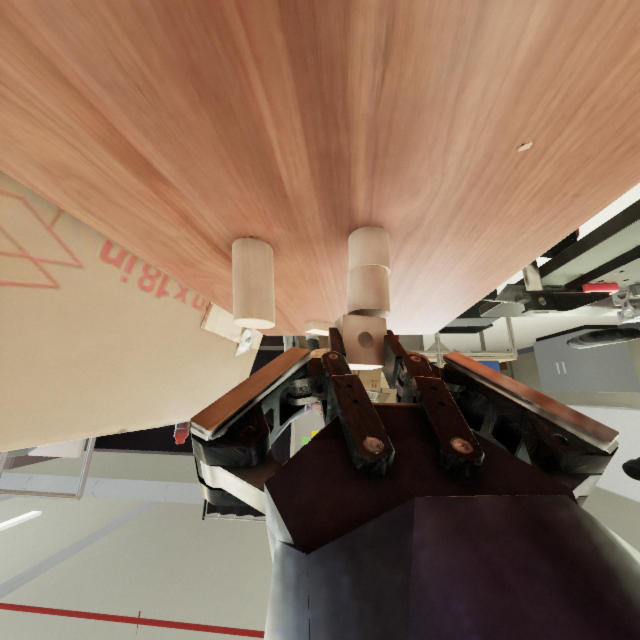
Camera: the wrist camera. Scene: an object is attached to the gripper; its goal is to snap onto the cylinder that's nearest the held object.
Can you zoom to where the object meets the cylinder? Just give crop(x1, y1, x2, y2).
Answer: crop(300, 270, 420, 390)
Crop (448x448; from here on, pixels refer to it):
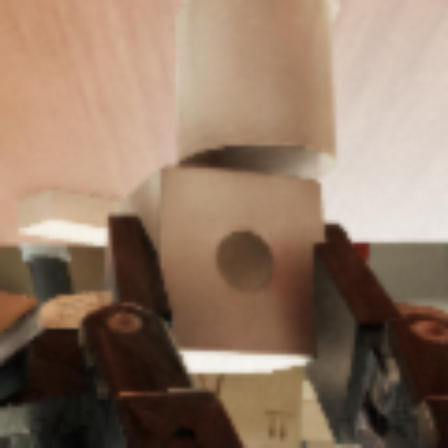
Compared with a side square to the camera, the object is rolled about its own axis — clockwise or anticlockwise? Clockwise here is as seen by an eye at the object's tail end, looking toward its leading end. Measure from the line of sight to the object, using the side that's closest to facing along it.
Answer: Clockwise
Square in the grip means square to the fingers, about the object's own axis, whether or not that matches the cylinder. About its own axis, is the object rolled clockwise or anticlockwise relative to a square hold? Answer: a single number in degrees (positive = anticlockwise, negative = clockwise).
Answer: -11
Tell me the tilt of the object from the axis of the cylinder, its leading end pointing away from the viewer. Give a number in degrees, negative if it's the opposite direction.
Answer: 1
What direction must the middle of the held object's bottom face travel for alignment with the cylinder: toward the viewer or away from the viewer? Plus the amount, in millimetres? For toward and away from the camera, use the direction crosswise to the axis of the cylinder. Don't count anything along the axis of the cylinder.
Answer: Can't tell exactly from this view: somewhere between 2.0 mm toward and 8.0 mm away. I'd look again from closer, or from another side.
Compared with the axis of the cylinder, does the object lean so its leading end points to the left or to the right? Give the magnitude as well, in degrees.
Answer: 0°
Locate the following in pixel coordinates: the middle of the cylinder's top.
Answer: (255, 169)
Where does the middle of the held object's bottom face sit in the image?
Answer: (211, 192)
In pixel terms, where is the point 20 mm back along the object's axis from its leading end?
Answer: (213, 303)
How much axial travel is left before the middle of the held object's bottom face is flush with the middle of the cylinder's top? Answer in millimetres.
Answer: 4.1 mm
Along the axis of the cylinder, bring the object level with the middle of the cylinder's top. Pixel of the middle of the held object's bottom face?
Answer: (211, 171)
